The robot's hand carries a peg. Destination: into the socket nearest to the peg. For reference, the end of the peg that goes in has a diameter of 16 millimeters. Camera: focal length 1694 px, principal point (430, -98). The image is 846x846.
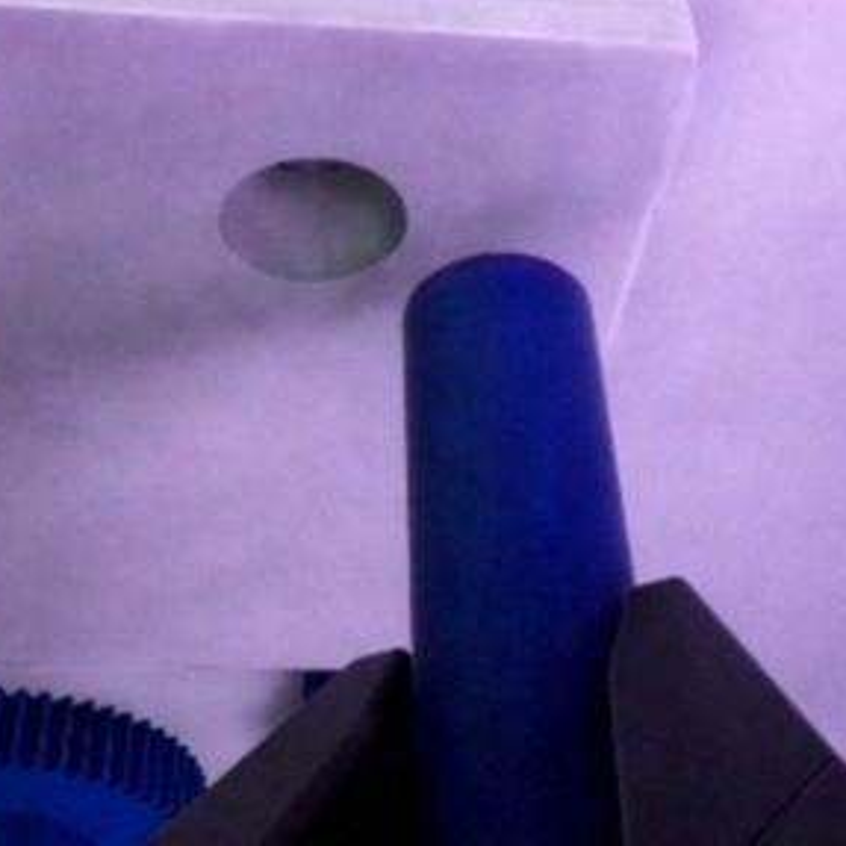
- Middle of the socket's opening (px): (312, 224)
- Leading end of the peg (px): (497, 317)
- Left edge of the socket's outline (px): (218, 229)
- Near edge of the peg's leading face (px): (497, 247)
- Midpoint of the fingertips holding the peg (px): (553, 654)
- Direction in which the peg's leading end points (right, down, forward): [-0.03, -0.54, 0.84]
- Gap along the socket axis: 13 mm
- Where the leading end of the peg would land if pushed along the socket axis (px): (486, 201)
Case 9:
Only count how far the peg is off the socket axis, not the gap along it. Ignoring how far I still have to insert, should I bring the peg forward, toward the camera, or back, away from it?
I should bring it back.
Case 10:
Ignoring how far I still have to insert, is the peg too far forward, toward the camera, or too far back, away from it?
It's too far forward.
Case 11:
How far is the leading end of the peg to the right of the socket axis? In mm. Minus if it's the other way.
16
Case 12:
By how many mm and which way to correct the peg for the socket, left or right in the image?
16 mm left
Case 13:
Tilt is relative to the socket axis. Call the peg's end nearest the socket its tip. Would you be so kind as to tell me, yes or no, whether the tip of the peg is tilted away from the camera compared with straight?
Yes
